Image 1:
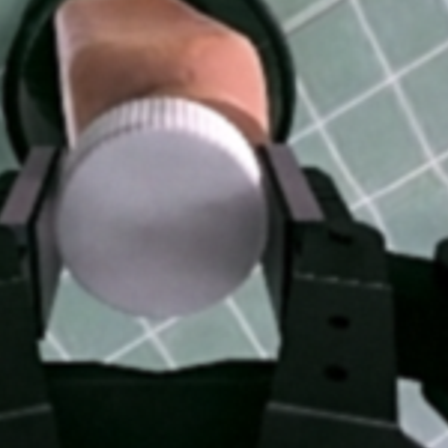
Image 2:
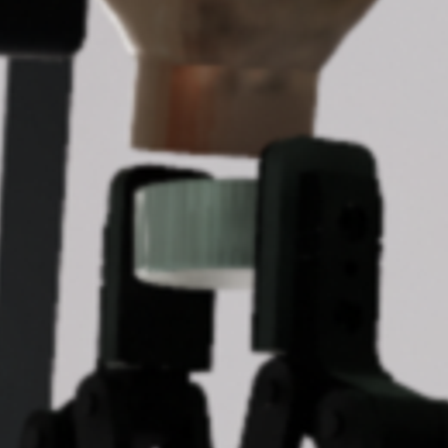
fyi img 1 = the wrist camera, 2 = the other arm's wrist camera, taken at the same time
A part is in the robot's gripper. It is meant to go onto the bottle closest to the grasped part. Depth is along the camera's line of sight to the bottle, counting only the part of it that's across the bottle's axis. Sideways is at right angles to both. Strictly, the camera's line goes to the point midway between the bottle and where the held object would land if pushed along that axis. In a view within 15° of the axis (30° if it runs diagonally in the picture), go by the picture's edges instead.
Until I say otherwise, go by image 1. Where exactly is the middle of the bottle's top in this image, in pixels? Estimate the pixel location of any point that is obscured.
(199, 176)
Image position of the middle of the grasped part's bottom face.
(160, 191)
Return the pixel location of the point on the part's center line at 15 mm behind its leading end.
(160, 225)
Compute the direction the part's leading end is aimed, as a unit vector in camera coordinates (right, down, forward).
[0.00, -0.29, 0.96]
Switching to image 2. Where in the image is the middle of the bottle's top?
(219, 153)
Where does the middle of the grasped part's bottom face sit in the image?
(246, 193)
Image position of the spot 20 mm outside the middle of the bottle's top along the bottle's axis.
(210, 263)
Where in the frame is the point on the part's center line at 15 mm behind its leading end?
(243, 275)
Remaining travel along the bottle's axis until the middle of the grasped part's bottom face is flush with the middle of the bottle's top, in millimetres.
6.5 mm
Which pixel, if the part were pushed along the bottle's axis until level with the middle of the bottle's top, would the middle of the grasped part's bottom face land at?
(249, 156)
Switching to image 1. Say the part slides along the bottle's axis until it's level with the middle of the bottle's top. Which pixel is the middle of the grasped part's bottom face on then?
(155, 181)
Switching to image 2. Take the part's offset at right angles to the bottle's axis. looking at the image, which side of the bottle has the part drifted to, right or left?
right
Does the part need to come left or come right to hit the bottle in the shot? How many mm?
Left, 5.6 mm
